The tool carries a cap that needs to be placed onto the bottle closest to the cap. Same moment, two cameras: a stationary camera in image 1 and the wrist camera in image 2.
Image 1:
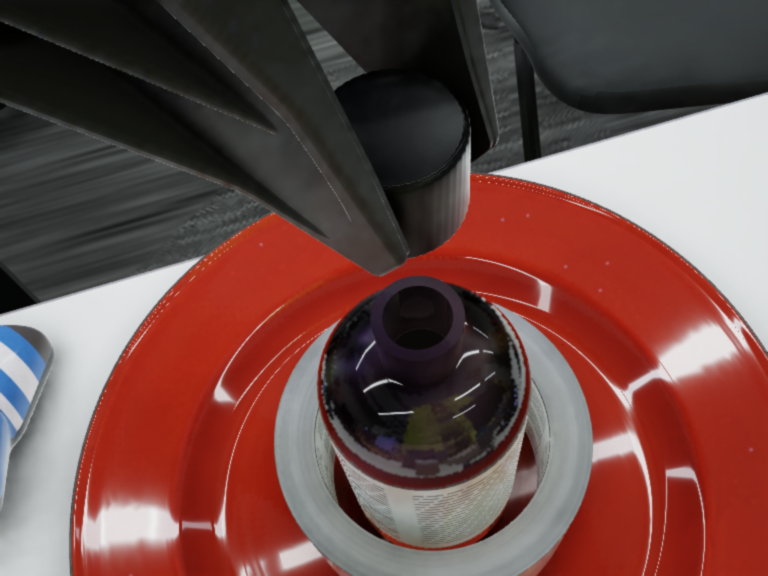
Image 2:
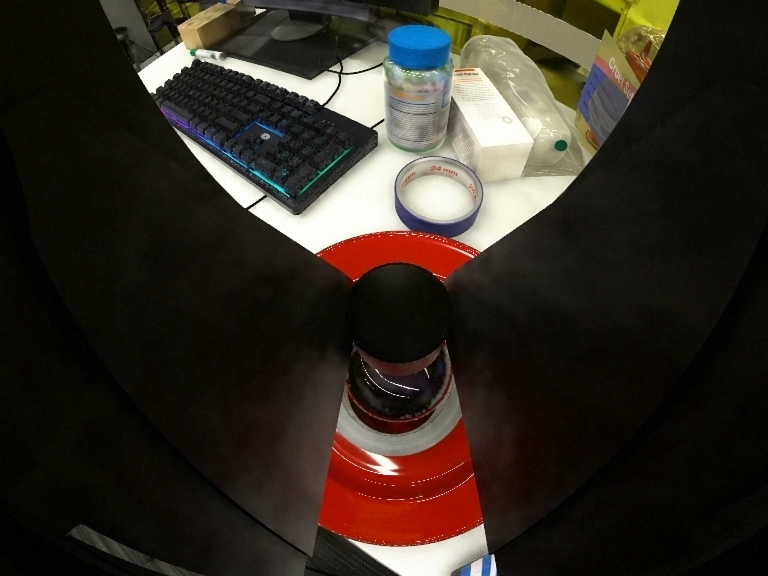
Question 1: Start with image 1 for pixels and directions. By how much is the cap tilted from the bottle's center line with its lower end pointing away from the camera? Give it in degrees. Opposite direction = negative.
0

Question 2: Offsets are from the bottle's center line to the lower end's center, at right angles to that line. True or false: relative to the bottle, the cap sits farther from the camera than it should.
True

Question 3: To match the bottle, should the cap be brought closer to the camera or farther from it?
Closer

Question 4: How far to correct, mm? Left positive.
-1.9 mm

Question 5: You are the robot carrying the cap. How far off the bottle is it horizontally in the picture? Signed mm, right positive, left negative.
-1.9 mm

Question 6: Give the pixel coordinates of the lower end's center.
(396, 198)

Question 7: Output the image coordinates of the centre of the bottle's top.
(417, 317)

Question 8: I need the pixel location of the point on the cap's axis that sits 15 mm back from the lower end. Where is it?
(392, 147)

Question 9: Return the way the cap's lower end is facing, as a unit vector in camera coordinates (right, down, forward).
[0.06, 0.48, 0.87]

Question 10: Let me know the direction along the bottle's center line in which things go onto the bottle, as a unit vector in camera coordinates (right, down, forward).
[0.07, 0.48, 0.88]

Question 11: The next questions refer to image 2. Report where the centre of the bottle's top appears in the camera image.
(398, 353)

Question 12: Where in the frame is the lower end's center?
(399, 331)

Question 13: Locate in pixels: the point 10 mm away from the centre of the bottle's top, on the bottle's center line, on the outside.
(399, 348)

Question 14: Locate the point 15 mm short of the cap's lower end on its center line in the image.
(399, 315)

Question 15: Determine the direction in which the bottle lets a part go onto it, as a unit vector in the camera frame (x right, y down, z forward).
[0.03, 0.39, 0.92]

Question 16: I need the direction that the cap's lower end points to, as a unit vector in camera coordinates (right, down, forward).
[0.04, 0.39, 0.92]

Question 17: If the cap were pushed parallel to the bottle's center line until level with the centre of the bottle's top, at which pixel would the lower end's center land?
(398, 360)

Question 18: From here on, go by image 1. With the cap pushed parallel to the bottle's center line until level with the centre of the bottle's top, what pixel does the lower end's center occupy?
(408, 310)

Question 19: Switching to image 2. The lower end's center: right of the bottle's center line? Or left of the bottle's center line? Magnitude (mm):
0.3 mm left

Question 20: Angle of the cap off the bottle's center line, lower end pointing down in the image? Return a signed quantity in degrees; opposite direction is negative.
0
